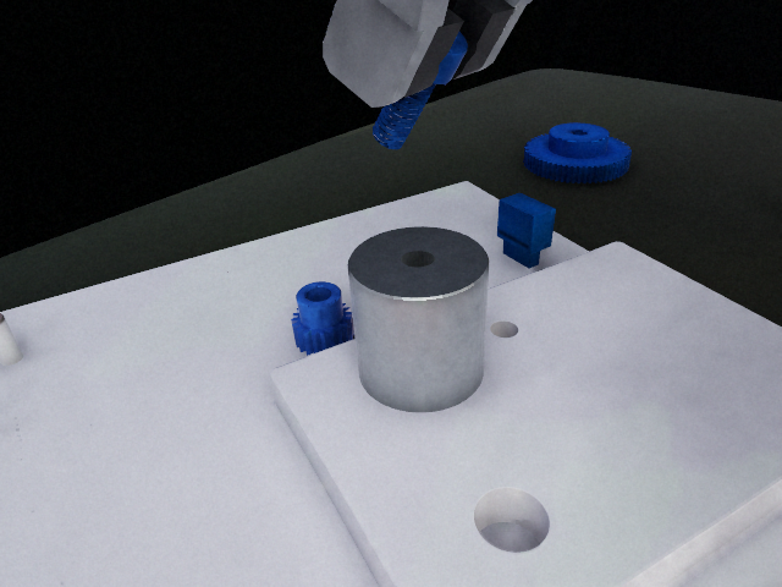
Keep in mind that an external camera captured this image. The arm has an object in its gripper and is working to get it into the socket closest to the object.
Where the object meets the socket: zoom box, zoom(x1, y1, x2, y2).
zoom(220, 50, 540, 370)
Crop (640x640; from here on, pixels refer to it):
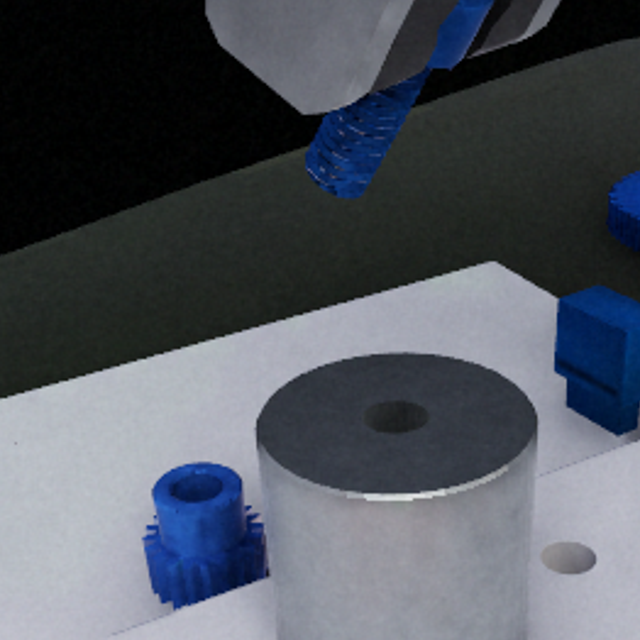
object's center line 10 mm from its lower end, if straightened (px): (329, 87)
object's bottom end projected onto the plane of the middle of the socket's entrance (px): (348, 439)
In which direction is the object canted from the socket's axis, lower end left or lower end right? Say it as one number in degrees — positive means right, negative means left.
-24.9
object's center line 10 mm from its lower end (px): (368, 107)
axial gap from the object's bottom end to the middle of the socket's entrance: 36.1 mm
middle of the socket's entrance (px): (395, 416)
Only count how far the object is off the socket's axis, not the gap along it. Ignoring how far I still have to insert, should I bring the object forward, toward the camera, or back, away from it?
I should bring it back.
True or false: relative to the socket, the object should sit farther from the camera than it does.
True
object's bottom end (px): (334, 175)
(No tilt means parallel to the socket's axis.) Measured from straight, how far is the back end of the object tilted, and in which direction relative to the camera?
19.9°, toward the camera
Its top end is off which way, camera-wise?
Toward the camera.
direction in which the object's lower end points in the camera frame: [-0.38, 0.55, 0.74]
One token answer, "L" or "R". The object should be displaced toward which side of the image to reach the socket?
R
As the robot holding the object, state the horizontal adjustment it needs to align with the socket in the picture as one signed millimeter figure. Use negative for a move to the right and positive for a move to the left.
-6.5 mm
